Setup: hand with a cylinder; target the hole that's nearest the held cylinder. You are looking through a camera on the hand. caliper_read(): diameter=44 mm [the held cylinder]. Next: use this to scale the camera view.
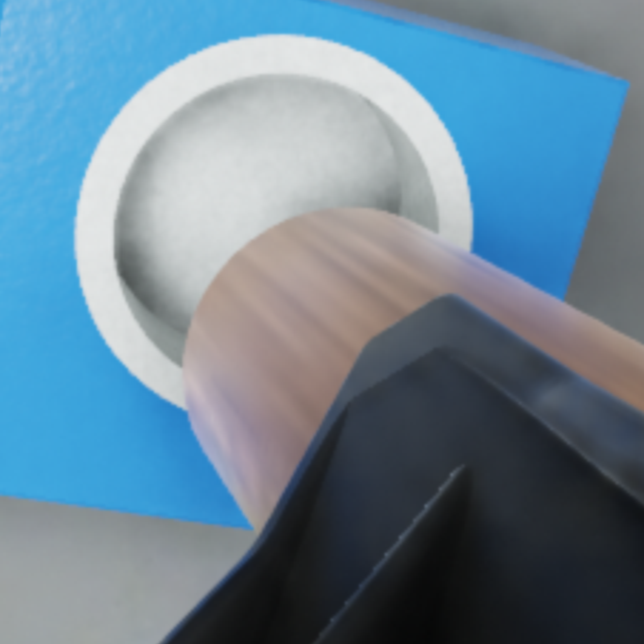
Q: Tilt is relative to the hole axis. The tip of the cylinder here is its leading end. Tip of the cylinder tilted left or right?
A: Left

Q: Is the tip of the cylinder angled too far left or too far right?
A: Too far left

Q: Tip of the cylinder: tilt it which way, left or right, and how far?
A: 4° to the right

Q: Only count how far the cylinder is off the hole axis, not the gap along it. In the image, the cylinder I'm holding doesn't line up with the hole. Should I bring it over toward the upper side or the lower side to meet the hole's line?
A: upper

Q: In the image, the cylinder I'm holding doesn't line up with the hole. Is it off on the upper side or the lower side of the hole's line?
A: lower

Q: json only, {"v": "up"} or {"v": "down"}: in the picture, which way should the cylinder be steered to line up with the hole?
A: {"v": "up"}

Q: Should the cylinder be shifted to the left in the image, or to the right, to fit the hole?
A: It should be shifted to the left.

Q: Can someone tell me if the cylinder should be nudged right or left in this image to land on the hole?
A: It should be nudged left.

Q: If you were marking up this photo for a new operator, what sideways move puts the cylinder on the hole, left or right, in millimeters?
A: Left, 6.4 mm

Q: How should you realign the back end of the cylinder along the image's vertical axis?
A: Tilt it down
